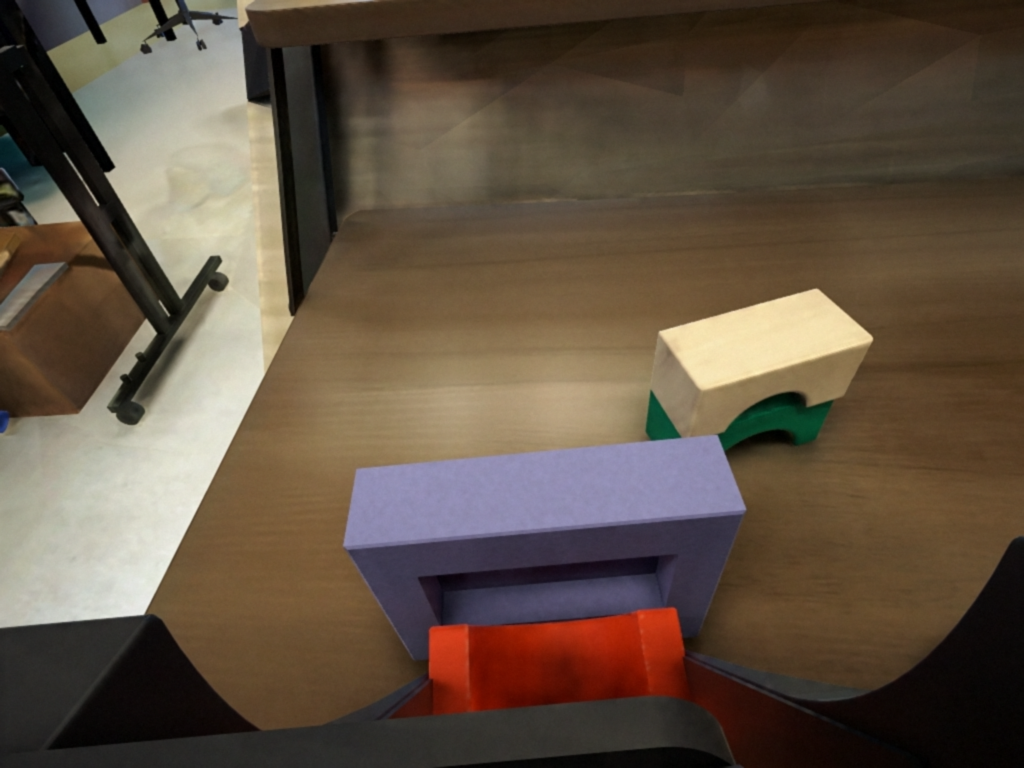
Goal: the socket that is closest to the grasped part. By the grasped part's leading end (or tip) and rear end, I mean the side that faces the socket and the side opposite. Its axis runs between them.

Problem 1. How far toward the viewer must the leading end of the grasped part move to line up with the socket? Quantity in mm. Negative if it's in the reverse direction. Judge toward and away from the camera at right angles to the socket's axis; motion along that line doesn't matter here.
2.1
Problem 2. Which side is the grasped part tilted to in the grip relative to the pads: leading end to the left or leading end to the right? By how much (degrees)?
1° right
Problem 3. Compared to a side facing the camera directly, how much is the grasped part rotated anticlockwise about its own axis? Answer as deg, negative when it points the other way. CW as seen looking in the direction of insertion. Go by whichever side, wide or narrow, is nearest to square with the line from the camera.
-1
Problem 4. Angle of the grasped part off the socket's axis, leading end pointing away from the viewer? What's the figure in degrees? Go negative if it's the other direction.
-17
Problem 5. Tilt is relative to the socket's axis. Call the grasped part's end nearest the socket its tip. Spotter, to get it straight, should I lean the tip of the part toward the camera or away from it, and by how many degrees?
Away from the camera, 17°
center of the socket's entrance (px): [549, 595]
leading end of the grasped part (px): [551, 620]
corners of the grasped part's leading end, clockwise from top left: [428, 625], [676, 606], [655, 617], [446, 632]
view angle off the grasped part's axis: 86°
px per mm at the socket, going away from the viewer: 1.6
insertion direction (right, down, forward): [-0.05, -0.71, 0.70]
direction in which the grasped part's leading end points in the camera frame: [-0.06, -0.89, 0.46]
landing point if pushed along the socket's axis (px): [549, 598]
